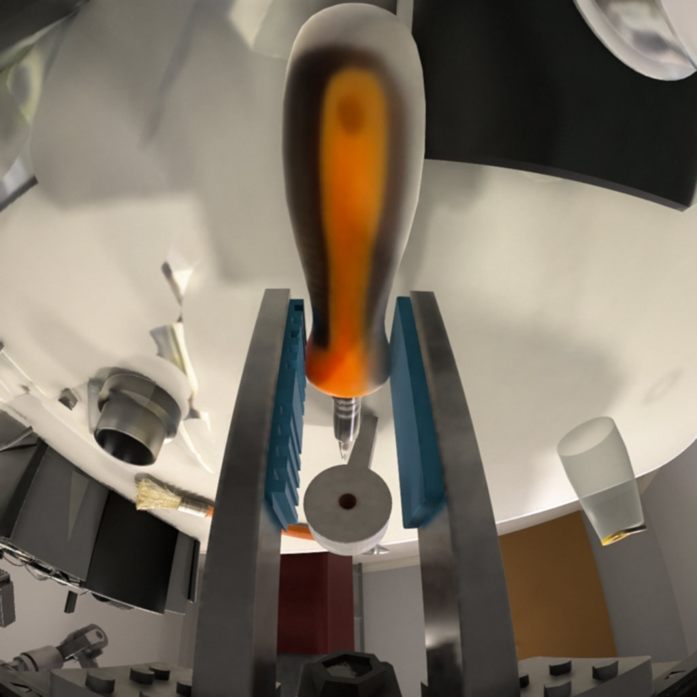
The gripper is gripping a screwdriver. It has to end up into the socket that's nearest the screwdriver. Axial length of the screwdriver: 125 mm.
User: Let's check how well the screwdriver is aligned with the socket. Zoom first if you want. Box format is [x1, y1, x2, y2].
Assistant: [270, 420, 410, 560]
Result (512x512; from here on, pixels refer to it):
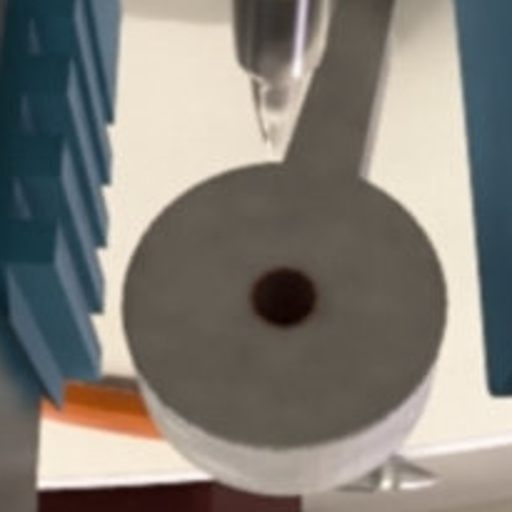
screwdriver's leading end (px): (275, 153)
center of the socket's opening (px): (284, 297)
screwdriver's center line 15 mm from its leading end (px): (277, 60)
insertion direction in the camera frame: [0.01, 0.74, 0.67]
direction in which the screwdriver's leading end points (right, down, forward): [-0.02, 0.77, 0.64]
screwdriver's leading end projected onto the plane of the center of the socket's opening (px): (281, 298)
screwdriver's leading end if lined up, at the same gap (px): (279, 152)
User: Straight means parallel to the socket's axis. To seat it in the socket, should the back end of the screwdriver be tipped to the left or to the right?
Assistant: left
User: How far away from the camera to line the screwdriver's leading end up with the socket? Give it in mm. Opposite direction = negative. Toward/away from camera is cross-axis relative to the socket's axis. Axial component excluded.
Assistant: 0.1
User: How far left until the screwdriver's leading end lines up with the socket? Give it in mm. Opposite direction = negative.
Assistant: -0.4
